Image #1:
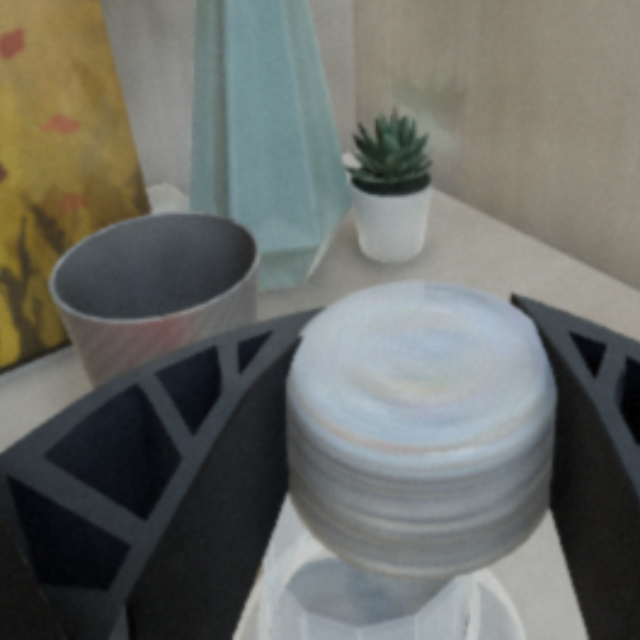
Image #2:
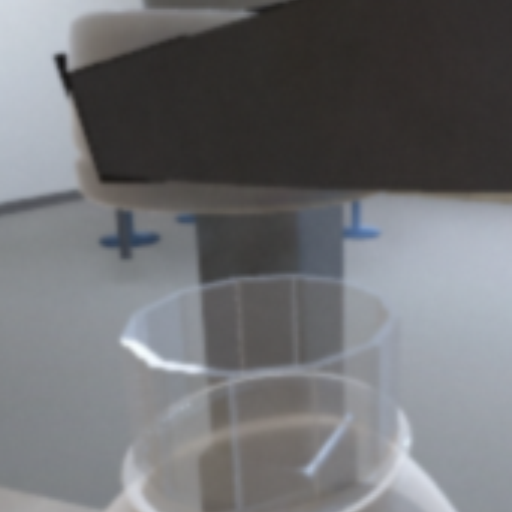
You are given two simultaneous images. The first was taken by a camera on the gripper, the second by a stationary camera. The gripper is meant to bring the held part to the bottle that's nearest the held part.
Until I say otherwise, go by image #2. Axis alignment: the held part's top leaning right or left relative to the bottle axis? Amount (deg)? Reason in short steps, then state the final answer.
Leading end at (250, 182)
10 mm back along its center line: (245, 109)
If it were straight, that would be at (247, 109)
The difference has a component of 1.9 px left
At about 7.78 px/mm, that's 1.9 / 7.78 = 0.2 mm
Its top leans asin(0.2 / 10) = 1° that way, so its leading end points right
Answer: 1° left
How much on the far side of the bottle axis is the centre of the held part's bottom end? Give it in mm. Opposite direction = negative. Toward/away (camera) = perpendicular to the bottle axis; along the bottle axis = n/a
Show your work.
Image #2: leading end at (250, 182), bottle at (269, 314)
Image #1: leading end at (421, 459), bottle at (368, 528)
Let g be the gap along the axis, d the offset away from image #2's camera, and s the offset to the right in image #2
s ≈ -1.7 mm
In image #2 it looks 18.5 mm out along the axis: 0.93 g + 0.36 d = 18.5
In image #1 it looks 8.4 mm across the axis (right is positive): 0.93 d - 0.37 s = 8.4
Solving: g = 16.7 mm, d = 8.4 mm
Answer: 8.4
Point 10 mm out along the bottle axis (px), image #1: (367, 485)
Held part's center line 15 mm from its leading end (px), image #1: (422, 382)
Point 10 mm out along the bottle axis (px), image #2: (266, 243)
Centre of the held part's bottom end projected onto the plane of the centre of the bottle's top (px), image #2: (256, 294)
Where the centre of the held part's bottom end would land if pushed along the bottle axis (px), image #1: (420, 532)
